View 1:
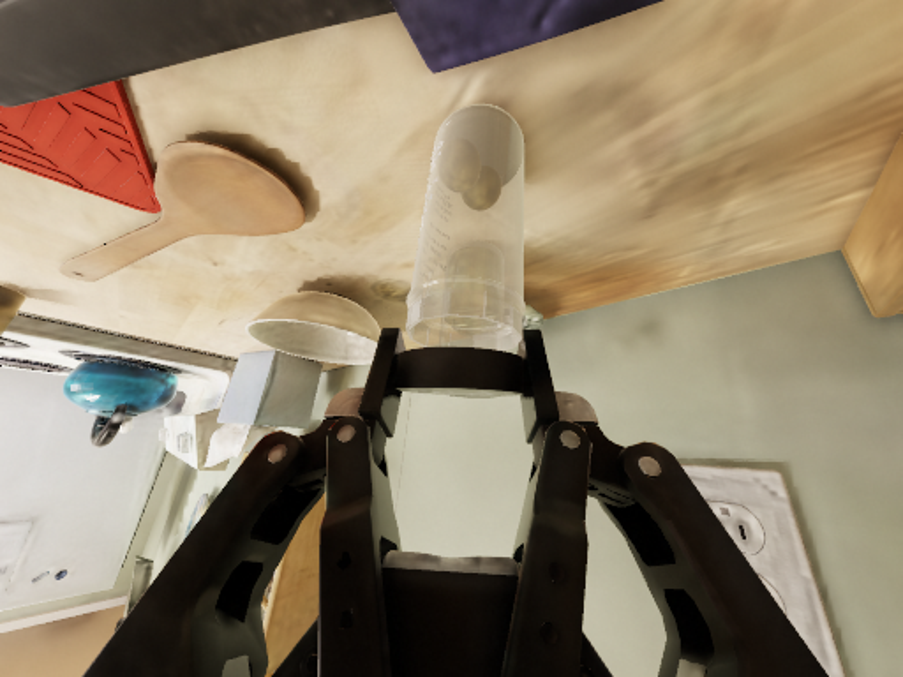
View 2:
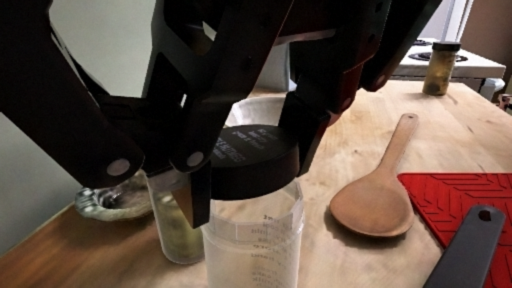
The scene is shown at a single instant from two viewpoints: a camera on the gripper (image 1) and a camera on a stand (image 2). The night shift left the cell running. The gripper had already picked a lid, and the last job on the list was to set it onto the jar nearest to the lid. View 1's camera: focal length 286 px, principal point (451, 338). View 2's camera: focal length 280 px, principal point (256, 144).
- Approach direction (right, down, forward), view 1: [0.07, -0.94, 0.34]
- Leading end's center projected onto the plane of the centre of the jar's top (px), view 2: (242, 180)
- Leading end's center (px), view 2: (242, 169)
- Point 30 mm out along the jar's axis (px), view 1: (458, 419)
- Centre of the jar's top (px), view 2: (251, 189)

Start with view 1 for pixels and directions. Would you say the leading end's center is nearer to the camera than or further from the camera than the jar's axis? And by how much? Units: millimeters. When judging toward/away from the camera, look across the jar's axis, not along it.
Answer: 8 mm further
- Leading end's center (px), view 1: (460, 359)
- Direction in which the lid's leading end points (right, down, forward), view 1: [0.04, -0.97, 0.24]
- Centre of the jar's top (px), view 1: (462, 339)
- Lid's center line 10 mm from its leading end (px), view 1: (459, 384)
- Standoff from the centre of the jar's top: 6 mm
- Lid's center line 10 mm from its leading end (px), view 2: (239, 149)

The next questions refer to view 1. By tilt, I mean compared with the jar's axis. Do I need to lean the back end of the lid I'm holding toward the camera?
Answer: Yes.
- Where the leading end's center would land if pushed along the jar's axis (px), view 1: (461, 345)

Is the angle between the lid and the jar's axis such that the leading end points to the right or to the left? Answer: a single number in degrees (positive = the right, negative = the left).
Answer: -1
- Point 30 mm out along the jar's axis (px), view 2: (249, 125)
